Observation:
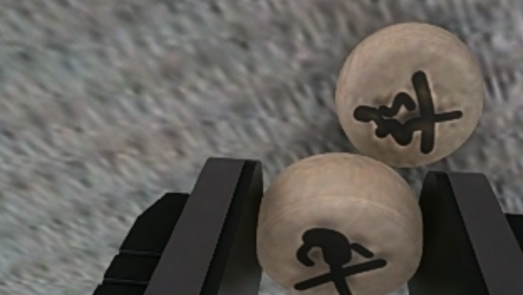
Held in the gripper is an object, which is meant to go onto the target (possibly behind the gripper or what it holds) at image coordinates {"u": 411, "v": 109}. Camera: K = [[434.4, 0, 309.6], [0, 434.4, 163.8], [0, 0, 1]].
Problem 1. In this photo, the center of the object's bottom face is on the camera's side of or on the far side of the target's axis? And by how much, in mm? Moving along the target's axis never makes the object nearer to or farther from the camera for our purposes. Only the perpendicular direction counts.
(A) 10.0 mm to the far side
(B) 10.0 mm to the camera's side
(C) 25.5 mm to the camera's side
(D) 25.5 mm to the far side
A
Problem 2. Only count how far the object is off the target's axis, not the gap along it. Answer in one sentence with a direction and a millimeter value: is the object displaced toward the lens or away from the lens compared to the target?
It is displaced 10.0 mm away from the lens.
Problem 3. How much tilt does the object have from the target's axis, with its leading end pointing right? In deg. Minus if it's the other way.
+2
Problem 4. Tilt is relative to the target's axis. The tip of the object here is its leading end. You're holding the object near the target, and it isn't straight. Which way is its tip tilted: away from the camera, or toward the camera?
toward
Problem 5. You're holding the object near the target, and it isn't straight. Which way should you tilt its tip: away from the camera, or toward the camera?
away
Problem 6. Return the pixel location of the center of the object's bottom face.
(338, 206)
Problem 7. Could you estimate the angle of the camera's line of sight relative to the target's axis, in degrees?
25
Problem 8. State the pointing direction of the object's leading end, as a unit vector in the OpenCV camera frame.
[0.06, -0.65, 0.75]
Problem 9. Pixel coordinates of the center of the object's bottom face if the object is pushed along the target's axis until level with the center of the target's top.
(339, 169)
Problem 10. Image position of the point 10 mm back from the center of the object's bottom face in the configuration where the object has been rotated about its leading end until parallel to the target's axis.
(338, 248)
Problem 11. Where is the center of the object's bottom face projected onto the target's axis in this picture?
(421, 140)
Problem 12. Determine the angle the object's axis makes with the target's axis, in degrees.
10
